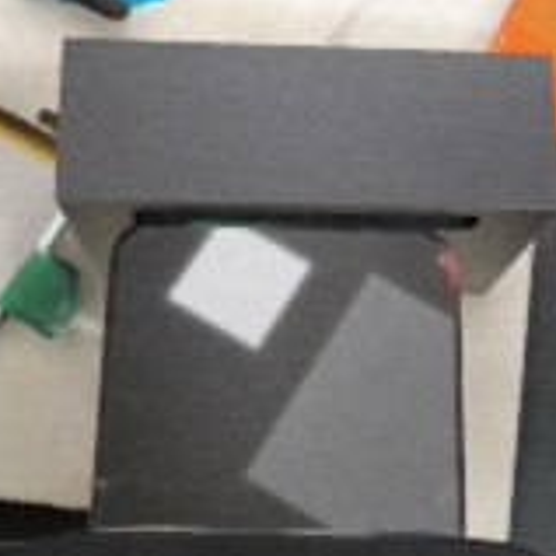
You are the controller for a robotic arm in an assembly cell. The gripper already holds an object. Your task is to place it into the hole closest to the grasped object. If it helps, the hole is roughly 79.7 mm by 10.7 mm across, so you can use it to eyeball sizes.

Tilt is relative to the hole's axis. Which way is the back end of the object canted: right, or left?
It's canted left.

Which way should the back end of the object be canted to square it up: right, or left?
It should be canted right.

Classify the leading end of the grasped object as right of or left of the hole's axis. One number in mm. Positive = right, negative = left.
-4.9

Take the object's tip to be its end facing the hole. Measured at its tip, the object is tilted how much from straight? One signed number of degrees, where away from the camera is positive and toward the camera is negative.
+2.2°

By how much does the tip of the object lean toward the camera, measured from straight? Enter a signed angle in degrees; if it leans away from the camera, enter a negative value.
-2.2°

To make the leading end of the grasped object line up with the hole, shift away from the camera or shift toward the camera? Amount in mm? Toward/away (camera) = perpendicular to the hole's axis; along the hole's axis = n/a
Unclear from this view: somewhere between 2.0 mm toward and 8.0 mm away. A closer look or another angle would help.
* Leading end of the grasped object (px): (287, 227)
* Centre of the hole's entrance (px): (309, 220)
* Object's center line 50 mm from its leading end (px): (282, 447)
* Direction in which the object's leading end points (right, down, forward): [0.00, -0.96, 0.27]
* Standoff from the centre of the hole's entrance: 3.1 mm
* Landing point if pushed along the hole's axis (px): (287, 214)
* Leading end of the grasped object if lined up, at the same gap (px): (309, 233)
